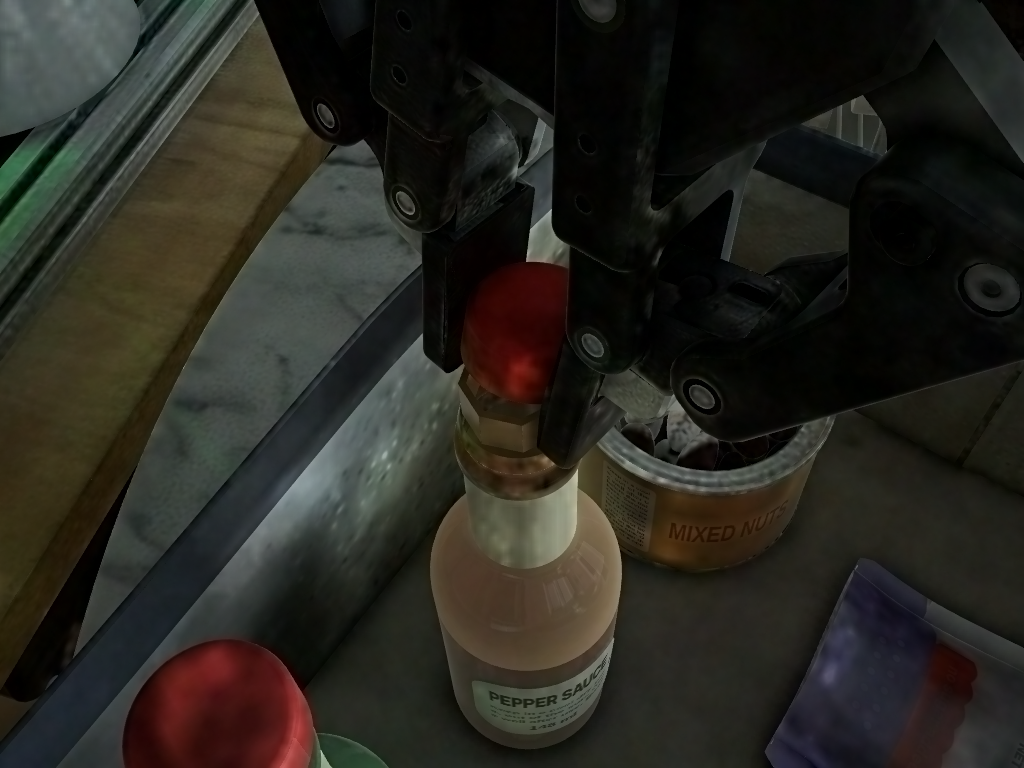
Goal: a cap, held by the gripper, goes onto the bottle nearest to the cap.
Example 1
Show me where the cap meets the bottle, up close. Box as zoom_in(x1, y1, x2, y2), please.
zoom_in(370, 220, 640, 490)
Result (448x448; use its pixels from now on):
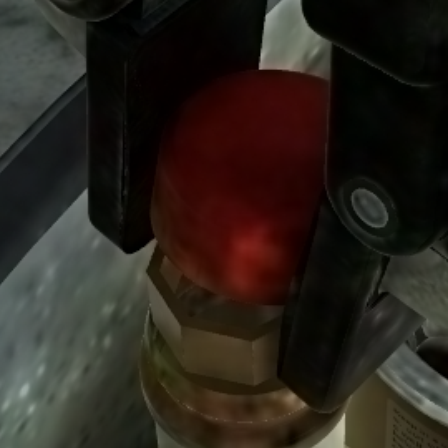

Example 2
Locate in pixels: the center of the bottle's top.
(239, 260)

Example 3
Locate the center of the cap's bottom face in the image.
(266, 219)

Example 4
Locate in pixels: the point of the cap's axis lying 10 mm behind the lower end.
(273, 163)

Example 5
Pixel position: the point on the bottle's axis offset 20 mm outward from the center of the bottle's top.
(233, 149)

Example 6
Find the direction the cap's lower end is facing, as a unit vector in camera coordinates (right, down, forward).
[-0.07, 0.58, 0.81]

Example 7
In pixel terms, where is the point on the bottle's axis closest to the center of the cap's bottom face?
(239, 251)

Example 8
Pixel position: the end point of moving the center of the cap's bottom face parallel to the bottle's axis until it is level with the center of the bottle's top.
(266, 229)

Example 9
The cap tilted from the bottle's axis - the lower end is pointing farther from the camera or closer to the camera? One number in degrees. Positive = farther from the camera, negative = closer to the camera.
-1

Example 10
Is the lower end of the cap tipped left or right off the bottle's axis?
Left

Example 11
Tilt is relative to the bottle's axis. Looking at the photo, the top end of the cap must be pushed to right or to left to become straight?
left

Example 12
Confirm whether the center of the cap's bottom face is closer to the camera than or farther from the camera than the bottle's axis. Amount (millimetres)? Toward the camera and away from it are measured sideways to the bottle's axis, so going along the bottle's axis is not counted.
Farther, 4.1 mm
